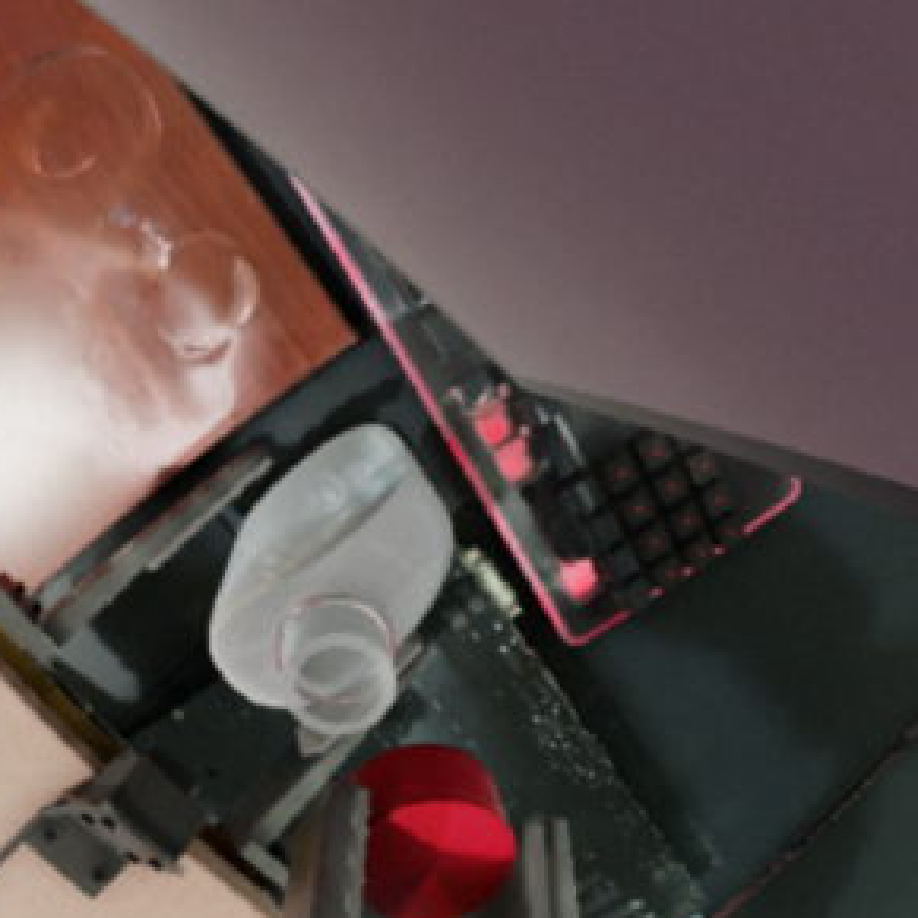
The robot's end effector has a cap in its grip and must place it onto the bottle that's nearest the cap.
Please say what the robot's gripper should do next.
Move the cap 11 mm left and 14 mm closer to the camera. Then slide it straight on.
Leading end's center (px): (418, 808)
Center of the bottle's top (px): (339, 686)
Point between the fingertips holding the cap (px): (428, 830)
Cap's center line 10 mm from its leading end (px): (427, 841)
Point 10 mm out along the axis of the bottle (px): (341, 708)
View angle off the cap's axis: 38°
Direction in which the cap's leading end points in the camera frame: [-0.20, -0.28, 0.94]
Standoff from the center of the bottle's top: 29 mm
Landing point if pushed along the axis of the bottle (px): (399, 732)
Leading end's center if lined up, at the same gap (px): (347, 758)
